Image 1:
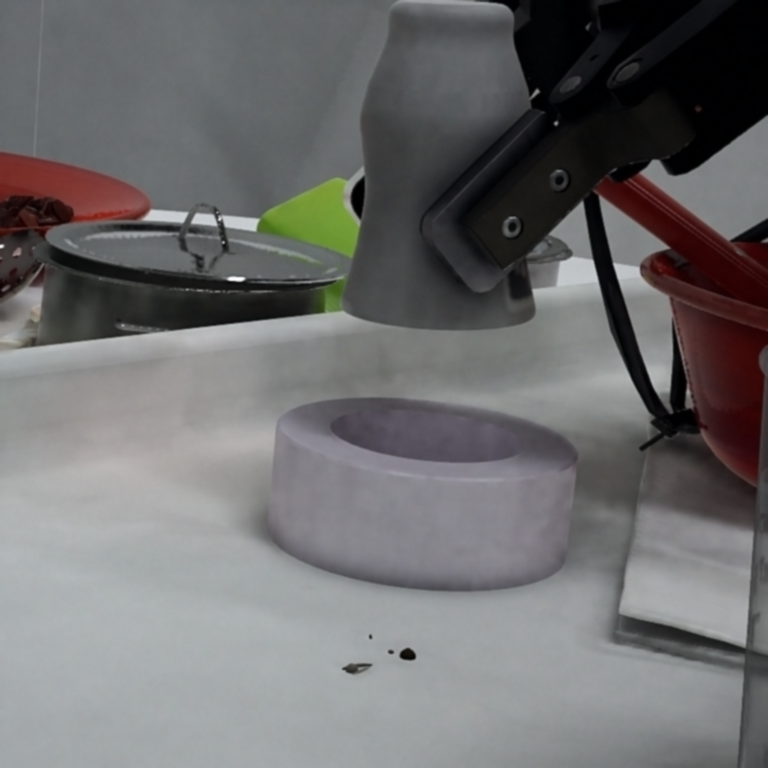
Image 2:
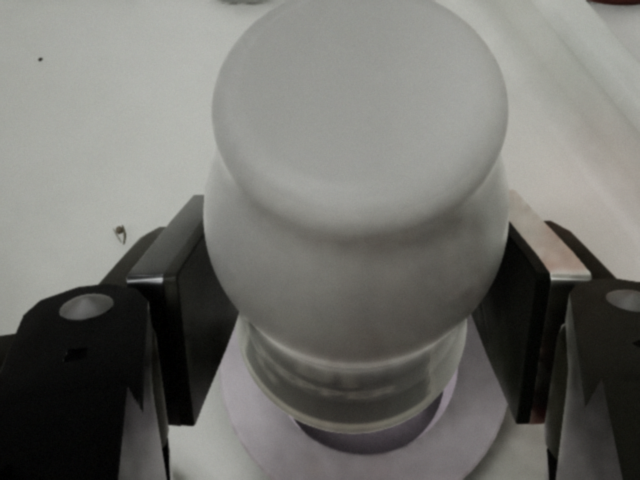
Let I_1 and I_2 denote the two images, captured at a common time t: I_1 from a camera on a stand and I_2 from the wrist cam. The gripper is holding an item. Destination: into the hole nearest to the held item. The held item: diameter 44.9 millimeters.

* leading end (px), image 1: (437, 310)
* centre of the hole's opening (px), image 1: (427, 435)
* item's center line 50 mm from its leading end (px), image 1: (447, 91)
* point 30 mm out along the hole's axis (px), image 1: (440, 310)
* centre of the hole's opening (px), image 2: (362, 354)
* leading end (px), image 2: (350, 314)
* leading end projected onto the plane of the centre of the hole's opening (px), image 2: (350, 346)
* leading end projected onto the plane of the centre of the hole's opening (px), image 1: (424, 438)

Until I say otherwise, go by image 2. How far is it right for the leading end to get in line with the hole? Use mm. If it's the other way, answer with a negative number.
2.9

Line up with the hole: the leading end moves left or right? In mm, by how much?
right, 2.9 mm

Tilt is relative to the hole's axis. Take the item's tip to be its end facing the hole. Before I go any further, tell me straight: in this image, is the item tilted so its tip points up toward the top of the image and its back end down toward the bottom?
No

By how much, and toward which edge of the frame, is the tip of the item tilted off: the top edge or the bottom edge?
3° toward the bottom edge

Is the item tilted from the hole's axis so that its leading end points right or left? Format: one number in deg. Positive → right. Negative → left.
-1

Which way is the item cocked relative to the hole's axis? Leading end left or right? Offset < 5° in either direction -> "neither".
neither

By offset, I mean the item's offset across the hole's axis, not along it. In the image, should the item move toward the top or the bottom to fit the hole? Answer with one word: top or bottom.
bottom
